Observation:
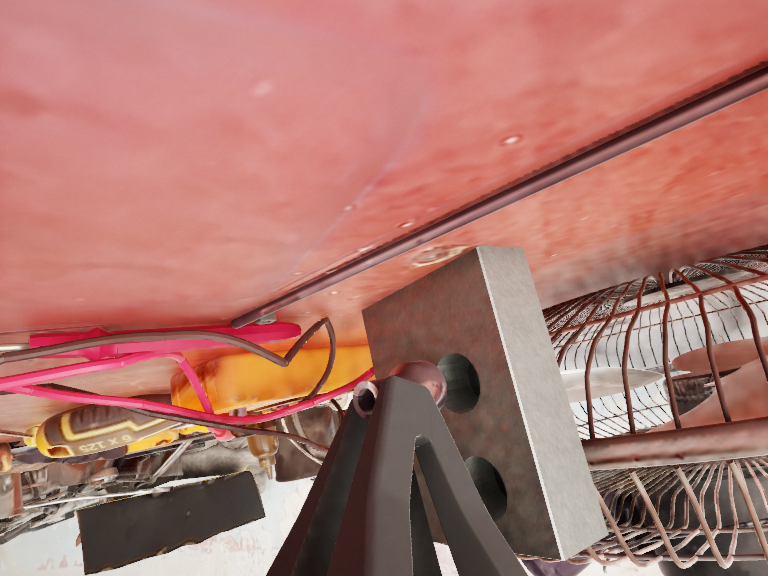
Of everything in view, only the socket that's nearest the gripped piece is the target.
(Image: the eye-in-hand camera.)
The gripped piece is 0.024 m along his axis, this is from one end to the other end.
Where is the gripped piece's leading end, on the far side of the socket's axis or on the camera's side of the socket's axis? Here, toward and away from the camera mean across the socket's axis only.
far side
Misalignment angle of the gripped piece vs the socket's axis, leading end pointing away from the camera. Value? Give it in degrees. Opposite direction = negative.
11.0
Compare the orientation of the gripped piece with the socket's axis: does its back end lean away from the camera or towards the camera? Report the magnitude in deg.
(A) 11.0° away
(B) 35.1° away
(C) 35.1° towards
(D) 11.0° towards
D
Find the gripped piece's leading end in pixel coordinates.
(427, 387)
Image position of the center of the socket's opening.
(456, 383)
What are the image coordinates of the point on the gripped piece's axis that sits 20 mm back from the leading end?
(379, 397)
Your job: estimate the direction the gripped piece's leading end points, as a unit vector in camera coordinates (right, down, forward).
[0.69, 0.01, 0.72]
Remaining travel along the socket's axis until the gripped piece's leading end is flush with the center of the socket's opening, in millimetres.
9.5 mm
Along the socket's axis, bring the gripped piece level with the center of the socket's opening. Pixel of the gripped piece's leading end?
(451, 382)
